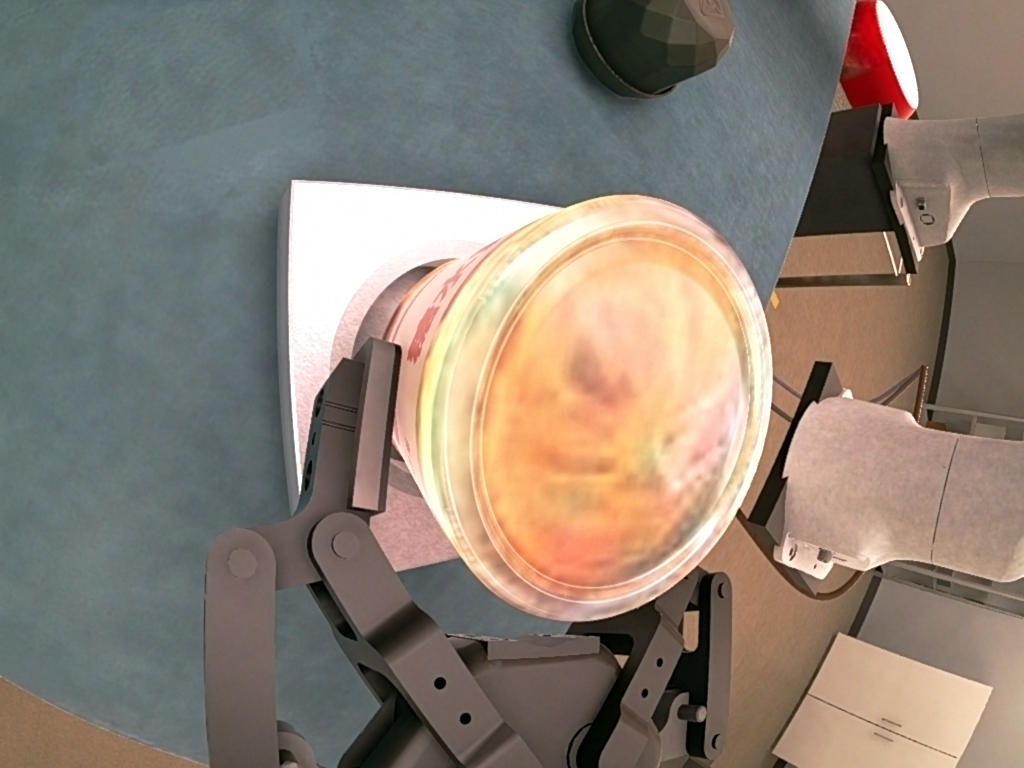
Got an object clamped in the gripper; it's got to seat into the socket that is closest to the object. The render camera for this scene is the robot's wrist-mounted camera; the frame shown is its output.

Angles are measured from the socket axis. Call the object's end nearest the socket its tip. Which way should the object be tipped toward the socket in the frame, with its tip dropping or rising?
dropping
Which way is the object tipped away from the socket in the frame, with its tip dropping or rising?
rising
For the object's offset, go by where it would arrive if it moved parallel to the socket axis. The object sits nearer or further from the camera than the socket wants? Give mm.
Nearer, 7.4 mm.
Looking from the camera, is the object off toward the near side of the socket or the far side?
Near side
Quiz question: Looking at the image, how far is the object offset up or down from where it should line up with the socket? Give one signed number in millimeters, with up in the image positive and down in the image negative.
+0.7 mm
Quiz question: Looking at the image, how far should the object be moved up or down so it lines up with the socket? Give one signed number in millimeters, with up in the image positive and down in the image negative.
-0.7 mm
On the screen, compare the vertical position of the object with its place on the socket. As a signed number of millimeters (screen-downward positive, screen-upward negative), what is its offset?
-0.7 mm
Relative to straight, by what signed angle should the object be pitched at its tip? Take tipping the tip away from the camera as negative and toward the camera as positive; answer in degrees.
+3°
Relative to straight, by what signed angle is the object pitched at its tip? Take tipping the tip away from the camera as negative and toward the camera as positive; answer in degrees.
-3°
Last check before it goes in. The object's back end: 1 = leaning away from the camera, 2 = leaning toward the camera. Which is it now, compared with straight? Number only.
2
